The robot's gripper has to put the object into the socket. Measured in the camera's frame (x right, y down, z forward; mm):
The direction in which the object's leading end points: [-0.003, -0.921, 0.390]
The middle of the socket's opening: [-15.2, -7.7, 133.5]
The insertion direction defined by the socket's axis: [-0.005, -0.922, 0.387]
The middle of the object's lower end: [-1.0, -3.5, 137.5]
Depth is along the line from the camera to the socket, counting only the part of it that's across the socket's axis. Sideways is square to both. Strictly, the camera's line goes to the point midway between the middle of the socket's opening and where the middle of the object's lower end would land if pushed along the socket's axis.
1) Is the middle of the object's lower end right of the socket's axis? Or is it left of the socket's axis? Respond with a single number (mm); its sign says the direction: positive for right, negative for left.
14.5
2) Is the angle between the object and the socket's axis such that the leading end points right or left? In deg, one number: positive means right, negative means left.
0.1
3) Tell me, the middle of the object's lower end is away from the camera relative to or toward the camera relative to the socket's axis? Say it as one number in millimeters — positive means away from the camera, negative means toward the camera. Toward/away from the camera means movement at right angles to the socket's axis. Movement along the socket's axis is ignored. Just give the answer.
4.4
